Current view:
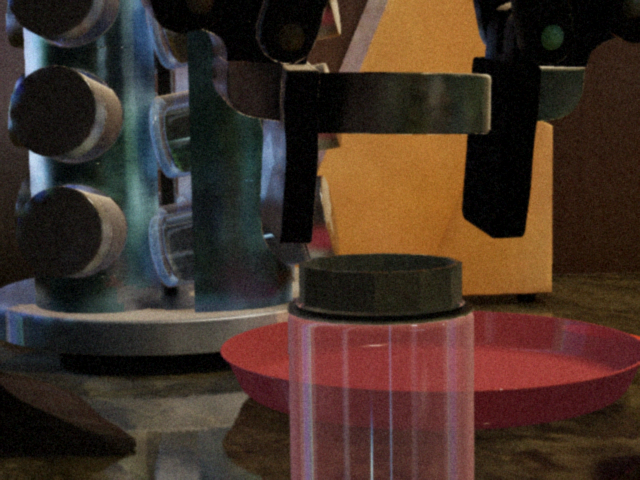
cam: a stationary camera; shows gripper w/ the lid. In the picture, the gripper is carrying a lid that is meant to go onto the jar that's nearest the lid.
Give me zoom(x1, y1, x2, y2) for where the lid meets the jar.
zoom(170, 10, 540, 380)
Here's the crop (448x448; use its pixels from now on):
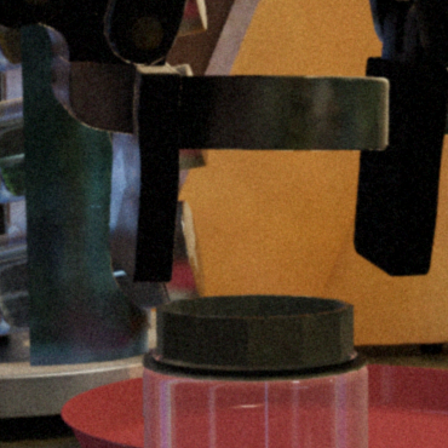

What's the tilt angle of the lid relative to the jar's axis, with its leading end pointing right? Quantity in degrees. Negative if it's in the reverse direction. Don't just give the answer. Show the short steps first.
Leading end at [267, 148]
10 mm back along its center line: [267, 92]
If it were straight, that would be at [266, 92]
The difference has a component of 1.2 px right
At about 5.52 px/mm, that's 1.2 / 5.52 = 0.2 mm
Its rear end leans asin(0.2 / 10) = 1° that way, so its leading end points left
=> -1

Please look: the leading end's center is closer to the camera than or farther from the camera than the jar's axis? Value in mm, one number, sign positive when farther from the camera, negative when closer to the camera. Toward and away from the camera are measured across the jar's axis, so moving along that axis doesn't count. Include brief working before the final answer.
Leading end at [267, 148], jar at [253, 305]
Gap along the axis ≈ 30.0 mm
Pushed straight on, it lands at [269, 311]
Its miss has a component of 6.6 px closer to the camera
Scale that way ≈ 0.66 px/mm
Offset = 6.6 / 0.66 = 10.0 mm
=> -10.0
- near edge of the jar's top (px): [253, 318]
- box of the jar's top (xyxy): [157, 294, 351, 318]
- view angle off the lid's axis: 89°
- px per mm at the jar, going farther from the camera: 0.6
